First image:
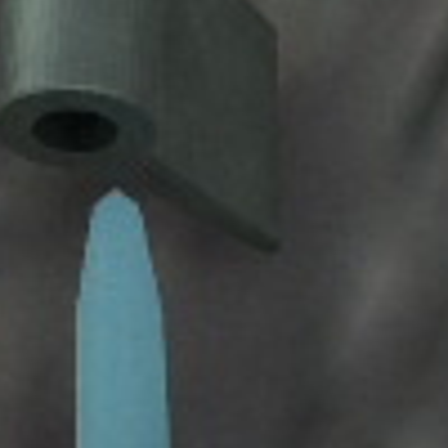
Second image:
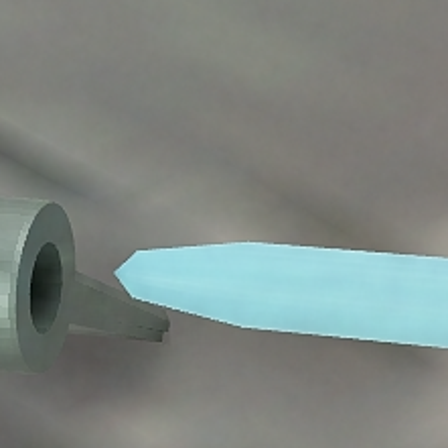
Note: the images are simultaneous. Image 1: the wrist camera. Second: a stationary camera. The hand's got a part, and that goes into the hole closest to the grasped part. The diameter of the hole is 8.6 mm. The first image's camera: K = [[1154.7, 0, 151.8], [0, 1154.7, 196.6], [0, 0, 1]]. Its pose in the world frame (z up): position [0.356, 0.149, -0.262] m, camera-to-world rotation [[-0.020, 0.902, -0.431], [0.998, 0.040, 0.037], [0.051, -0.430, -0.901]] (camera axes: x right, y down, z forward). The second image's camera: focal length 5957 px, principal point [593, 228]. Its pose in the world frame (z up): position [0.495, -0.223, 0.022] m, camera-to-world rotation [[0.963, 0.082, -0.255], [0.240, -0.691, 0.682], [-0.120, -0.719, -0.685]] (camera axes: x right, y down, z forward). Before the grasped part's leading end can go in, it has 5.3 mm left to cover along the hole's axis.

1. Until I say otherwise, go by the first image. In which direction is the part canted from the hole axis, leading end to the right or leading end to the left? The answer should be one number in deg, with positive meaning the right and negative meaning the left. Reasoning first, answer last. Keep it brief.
Leading end at [115, 187]
20 mm back along its center line: [120, 389]
If it were straight, that would be at [107, 386]
The difference has a component of 13.5 px to the right
At about 10.97 px/mm, that's 13.5 / 10.97 = 1.2 mm
Its rear end leans asin(1.2 / 20) = 3° that way, so its leading end points to the left
So: -3

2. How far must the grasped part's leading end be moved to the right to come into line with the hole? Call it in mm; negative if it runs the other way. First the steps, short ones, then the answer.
Leading end at [115, 187], hole at [75, 131]
Gap along the axis ≈ 5.3 mm
Pushed straight in, it lands at [117, 140]
Its miss has a component of 42.2 px to the right
Scale that way ≈ 10.07 px/mm
Offset = 42.2 / 10.07 = 4.2 mm
So: -4.2

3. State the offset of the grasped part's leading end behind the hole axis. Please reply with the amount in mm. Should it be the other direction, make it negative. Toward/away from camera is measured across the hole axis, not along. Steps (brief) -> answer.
The first image: leading end at [115, 187], hole at [75, 131]
The second image: leading end at [114, 272], hole at [46, 288]
Let g be the gap along the axis, d the offset away from the first image's camera, and s the offset to the right in the first image
s ≈ 4.2 mm
In the first image it looks 5.2 mm out along the axis: 0.88 g + 0.48 d - 0.01 s = 5.2
In the second image it looks -2.0 mm across the axis (down is positive): 0.7 d - 0.71 s = -2.0
Solving: g = 5.2 mm, d = 1.4 mm
So: +1.4

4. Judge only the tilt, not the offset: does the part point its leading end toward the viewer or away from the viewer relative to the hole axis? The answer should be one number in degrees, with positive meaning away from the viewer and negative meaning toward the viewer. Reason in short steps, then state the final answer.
Leading end at [115, 187]
20 mm back along its center line: [120, 389]
If it were straight, that would be at [107, 386]
The difference has a component of 4.0 px away from the viewer
At about 3.1 px/mm, that's 4.0 / 3.1 = 1.3 mm
Its rear end leans asin(1.3 / 20) = 4° that way, so its leading end points toward the viewer
So: -4
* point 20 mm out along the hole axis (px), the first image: [64, 324]
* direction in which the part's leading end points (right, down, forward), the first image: [-0.04, -0.93, 0.37]
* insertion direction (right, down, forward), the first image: [0.02, -0.90, 0.43]
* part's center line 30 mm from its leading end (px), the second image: [421, 300]
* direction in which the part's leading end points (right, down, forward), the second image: [-0.98, -0.09, 0.17]
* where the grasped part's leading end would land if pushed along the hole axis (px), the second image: [61, 267]
